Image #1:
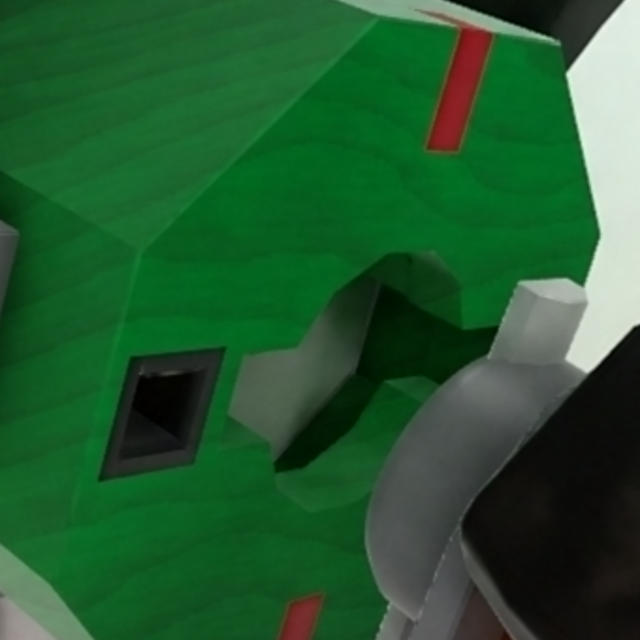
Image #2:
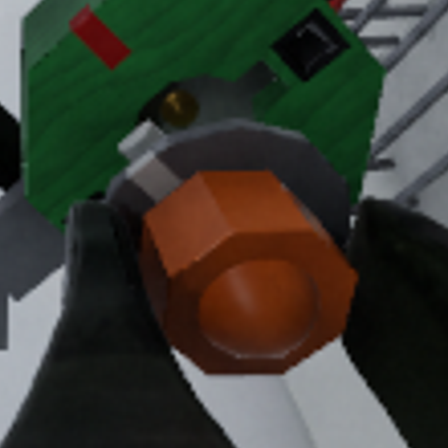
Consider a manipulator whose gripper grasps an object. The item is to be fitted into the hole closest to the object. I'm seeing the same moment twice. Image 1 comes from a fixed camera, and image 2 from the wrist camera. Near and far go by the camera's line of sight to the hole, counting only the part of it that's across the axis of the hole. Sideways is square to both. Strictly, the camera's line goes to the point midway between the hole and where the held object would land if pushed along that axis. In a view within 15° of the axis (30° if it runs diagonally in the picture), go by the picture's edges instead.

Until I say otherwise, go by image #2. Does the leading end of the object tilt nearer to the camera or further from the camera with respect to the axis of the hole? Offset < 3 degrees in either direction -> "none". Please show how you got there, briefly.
If it were straight, the object would be seen about 30° from end-on
It's seen about 35° from end-on
Its rear end leans 35 - 30 = 5° further from the camera, so its leading end points nearer to the camera
Final answer: Nearer
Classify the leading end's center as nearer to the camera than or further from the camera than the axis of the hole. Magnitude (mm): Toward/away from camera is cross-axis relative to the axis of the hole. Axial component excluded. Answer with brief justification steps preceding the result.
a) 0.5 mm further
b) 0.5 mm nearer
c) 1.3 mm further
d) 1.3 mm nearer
Image #2: leading end at (195, 189), hole at (198, 138)
Image #1: leading end at (455, 463), hole at (370, 382)
Let g be the gap along the axis, d the offset away from image #2's camera, and s the offset to the right in image #2
s ≈ -5.3 mm
In image #2 it looks 7.5 mm out along the axis: 0.46 g + 0.89 d + 0.03 s = 7.5
In image #1 it looks 9.3 mm out along the axis: 0.85 g + 0.09 d + 0.52 s = 9.3
Solving: g = 14.0 mm, d = 1.3 mm
Final answer: c
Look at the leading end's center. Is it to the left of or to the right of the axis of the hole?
Left
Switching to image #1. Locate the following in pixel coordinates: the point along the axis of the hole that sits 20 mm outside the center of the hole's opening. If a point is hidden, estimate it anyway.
(550, 484)
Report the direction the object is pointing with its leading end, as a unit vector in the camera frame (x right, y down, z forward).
[-0.68, -0.42, 0.60]
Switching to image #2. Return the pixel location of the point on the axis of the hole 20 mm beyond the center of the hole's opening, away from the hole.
(228, 184)
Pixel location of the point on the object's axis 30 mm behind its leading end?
(253, 299)
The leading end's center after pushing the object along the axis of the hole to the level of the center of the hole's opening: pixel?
(177, 157)
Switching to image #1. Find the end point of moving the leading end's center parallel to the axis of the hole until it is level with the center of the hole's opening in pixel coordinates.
(331, 390)
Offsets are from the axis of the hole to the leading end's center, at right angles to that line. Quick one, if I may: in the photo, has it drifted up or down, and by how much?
Down, 2.4 mm
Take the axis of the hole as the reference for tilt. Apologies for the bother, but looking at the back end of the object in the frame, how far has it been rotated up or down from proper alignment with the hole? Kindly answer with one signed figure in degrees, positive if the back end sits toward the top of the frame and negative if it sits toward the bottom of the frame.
-5°
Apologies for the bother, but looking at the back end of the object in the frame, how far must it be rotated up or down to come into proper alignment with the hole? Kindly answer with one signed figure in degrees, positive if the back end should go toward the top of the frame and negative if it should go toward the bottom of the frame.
+5°
